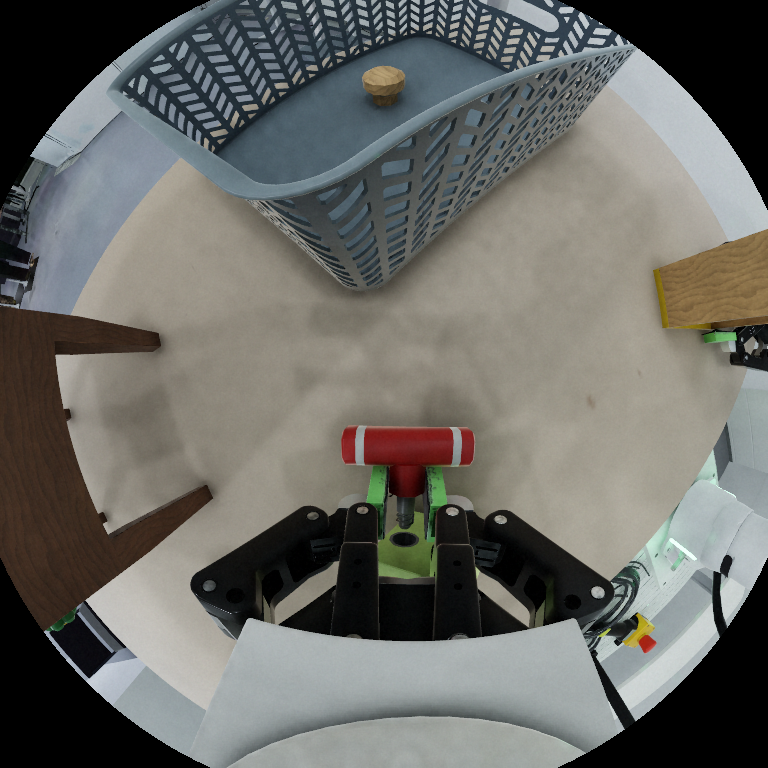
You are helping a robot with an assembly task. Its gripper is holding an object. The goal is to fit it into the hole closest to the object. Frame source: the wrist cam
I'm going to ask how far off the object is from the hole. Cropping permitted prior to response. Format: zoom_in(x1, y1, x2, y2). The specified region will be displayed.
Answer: zoom_in(360, 470, 460, 570)
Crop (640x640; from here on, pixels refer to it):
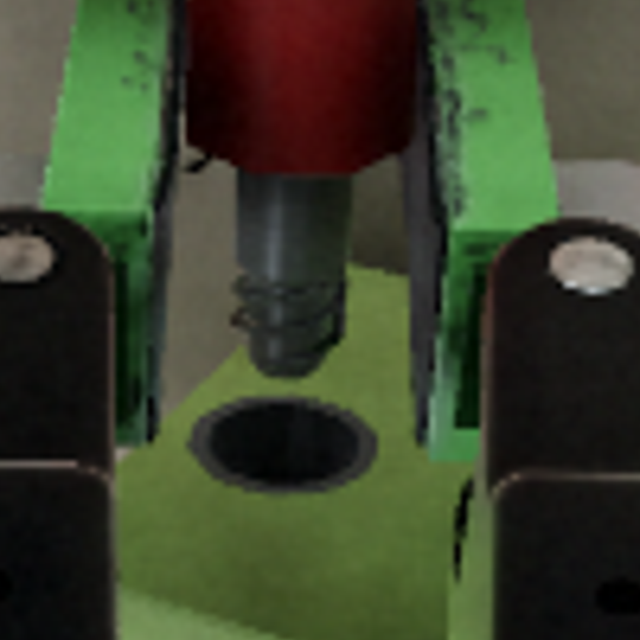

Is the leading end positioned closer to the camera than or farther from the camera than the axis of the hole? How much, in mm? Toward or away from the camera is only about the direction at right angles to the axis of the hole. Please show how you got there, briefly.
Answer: Leading end at (286, 367), hole at (283, 442)
Gap along the axis ≈ 9.2 mm
Pushed straight in, it lands at (281, 453)
Its miss has a component of 10.8 px closer to the camera
Scale that way ≈ 6.08 px/mm
Offset = 10.8 / 6.08 = 1.8 mm
Answer: Closer, 1.8 mm

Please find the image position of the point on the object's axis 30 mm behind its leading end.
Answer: (300, 51)

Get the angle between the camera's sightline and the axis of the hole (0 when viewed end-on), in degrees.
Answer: 56 degrees

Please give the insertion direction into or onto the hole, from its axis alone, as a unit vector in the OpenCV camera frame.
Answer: [-0.03, 1.00, 0.05]

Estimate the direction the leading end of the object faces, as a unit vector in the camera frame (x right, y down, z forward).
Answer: [-0.01, 1.00, 0.06]
